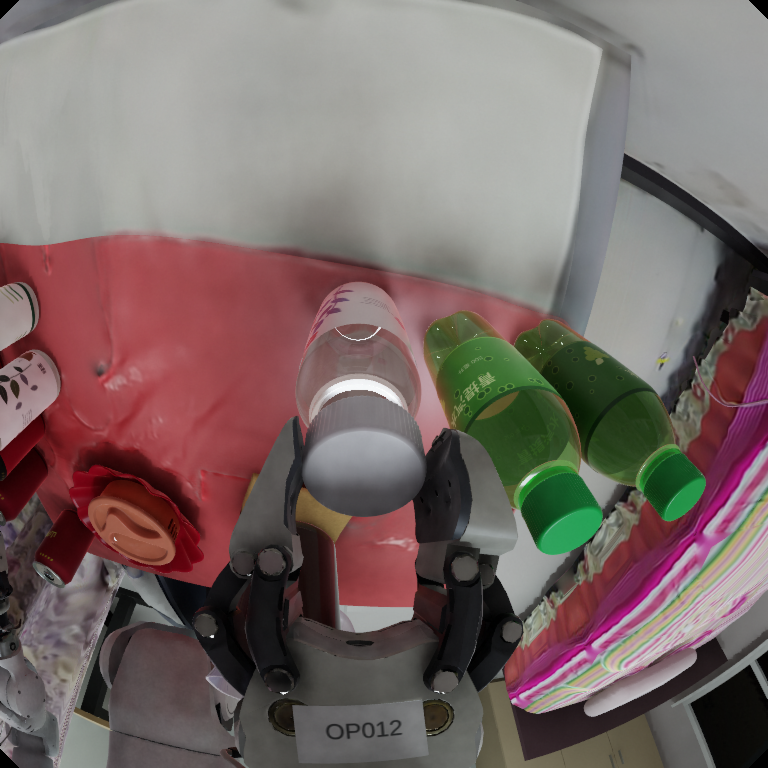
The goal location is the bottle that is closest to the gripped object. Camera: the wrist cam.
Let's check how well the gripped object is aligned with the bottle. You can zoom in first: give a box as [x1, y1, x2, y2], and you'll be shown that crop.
[240, 300, 490, 550]
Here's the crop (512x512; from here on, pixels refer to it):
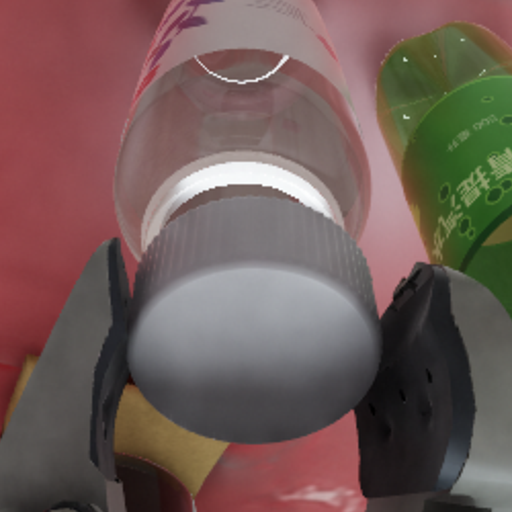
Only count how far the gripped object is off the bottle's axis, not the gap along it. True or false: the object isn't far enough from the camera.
True
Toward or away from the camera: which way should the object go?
Away from the camera
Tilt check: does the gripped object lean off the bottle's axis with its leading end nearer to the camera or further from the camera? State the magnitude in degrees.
nearer, 1.4°
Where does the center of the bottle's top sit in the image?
(243, 260)
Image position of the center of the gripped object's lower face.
(253, 296)
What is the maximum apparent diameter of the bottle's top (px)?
202 px
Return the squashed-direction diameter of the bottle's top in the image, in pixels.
167 px
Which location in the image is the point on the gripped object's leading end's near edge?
(251, 193)
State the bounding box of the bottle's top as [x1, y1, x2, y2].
[142, 170, 344, 337]
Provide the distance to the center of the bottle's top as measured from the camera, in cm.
15.5 cm
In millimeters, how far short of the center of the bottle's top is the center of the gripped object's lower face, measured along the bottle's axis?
21.7 mm
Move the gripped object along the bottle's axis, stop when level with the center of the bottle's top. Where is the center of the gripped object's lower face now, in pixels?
(251, 231)
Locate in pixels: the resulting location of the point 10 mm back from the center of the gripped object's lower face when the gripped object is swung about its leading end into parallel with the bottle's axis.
(254, 332)
